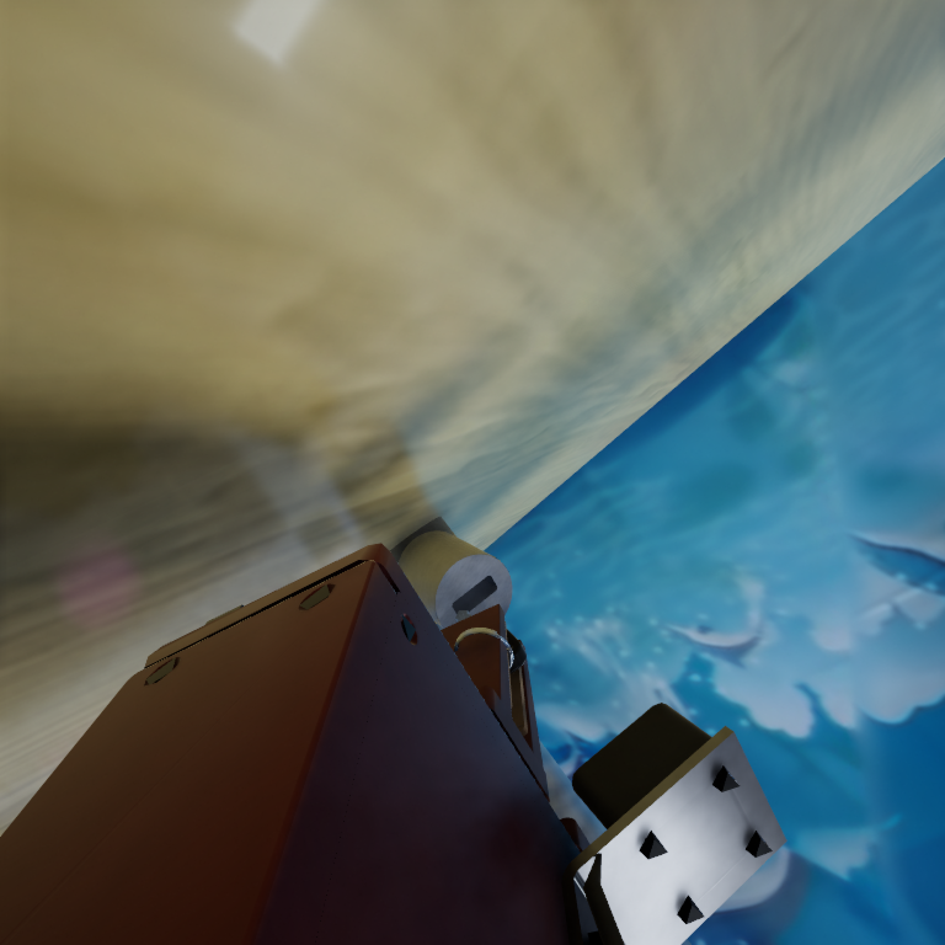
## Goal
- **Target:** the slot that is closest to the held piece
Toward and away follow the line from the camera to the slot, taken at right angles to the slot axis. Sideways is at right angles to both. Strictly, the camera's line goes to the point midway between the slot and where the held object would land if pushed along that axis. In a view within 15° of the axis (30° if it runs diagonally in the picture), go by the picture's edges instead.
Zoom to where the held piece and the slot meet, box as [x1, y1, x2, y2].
[370, 540, 500, 670]
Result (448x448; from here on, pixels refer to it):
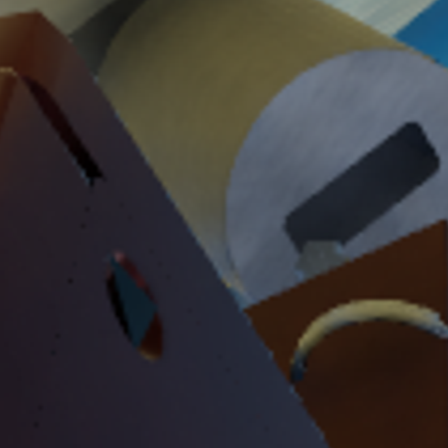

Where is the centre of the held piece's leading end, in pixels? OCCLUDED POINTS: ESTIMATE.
(310, 247)

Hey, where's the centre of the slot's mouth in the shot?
(363, 193)

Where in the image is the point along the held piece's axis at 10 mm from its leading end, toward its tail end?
(335, 289)

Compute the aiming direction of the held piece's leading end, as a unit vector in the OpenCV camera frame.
[-0.25, -0.19, 0.95]

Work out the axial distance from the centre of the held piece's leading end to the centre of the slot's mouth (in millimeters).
3

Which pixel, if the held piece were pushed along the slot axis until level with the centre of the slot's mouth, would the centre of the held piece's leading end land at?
(299, 238)

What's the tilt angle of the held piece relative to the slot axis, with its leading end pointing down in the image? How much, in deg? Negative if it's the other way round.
-9.8

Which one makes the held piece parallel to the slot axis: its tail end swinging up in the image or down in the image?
up

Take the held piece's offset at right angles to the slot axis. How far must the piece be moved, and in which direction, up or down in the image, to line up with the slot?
7 mm up

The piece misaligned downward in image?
Yes

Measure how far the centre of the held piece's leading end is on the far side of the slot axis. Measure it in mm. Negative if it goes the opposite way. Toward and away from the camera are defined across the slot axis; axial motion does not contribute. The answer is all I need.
-3

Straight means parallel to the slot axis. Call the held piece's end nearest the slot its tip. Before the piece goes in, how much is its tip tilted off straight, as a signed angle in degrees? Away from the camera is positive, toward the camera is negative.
+7.6°

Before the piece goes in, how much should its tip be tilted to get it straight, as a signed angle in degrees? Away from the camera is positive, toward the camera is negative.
-7.6°
